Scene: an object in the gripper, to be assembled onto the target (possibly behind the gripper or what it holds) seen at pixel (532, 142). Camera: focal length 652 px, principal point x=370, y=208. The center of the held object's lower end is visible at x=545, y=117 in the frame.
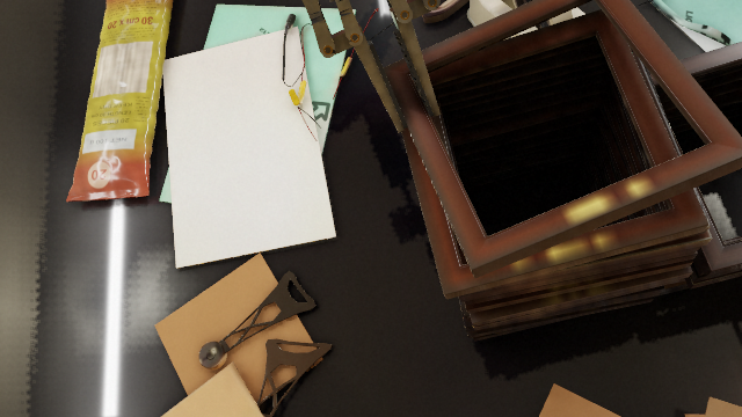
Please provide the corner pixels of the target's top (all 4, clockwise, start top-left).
x=386, y=75, x=611, y=5, x=710, y=224, x=443, y=295
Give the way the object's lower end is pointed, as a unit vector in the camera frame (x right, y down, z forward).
[0.28, 0.47, 0.84]
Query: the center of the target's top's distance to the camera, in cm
48.1 cm
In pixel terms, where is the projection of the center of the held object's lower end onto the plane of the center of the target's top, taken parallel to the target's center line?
x=544, y=132
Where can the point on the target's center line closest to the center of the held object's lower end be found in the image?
x=532, y=127
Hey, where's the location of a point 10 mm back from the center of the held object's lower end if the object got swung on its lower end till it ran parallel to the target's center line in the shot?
x=545, y=110
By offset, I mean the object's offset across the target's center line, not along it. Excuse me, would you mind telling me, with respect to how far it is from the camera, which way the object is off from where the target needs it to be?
Too far from the camera
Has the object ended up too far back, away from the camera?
Yes
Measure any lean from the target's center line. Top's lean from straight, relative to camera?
8° away from the camera.
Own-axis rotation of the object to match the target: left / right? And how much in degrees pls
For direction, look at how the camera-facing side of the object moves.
8° left
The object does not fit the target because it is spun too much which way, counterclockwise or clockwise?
counterclockwise
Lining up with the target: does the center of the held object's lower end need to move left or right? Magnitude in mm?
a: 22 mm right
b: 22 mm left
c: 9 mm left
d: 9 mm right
c
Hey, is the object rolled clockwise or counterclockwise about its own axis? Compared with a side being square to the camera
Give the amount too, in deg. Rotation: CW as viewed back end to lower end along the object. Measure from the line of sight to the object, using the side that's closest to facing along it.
21° counterclockwise
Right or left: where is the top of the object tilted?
left
